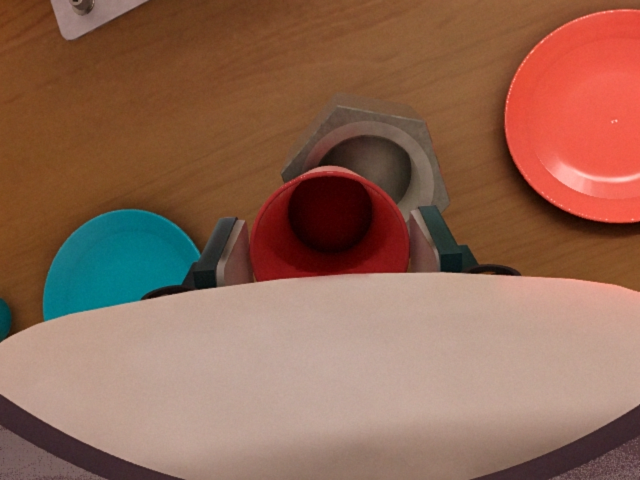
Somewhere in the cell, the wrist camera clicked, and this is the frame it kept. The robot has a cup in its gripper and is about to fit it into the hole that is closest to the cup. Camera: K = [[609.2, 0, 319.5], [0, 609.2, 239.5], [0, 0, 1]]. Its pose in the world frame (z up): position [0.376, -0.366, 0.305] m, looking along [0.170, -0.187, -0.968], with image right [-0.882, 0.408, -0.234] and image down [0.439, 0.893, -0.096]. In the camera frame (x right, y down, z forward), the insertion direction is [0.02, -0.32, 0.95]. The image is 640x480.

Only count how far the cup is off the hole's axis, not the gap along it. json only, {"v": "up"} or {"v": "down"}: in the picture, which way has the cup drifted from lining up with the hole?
{"v": "down"}
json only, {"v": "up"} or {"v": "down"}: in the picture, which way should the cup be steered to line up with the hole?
{"v": "up"}
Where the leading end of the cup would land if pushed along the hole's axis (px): (330, 205)
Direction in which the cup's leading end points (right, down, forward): [0.02, -0.24, 0.97]
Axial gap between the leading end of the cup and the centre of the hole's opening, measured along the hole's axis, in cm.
Can't tell exactly when looking along the axis: about 0.10 to 2.40 cm. A side view would help.
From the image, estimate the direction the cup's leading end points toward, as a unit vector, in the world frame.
[0.04, -0.39, -0.92]
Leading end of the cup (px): (330, 210)
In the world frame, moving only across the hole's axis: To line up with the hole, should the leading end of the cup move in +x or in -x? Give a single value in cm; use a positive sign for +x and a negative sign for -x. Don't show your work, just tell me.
-1.40
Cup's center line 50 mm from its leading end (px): (329, 248)
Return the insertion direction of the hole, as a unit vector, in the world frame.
[0.00, -0.46, -0.89]
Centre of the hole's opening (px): (366, 188)
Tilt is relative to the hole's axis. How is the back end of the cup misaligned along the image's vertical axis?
Tilted up
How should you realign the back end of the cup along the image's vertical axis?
Tilt it down
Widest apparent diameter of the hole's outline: 108 px
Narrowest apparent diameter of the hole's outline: 104 px
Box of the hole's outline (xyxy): [312, 134, 420, 239]
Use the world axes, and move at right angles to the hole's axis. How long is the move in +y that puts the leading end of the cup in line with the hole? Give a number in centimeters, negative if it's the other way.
0.05
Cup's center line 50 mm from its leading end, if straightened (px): (329, 262)
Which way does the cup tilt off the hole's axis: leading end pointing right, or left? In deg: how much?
Left, 0.1°
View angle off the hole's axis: 14.4°
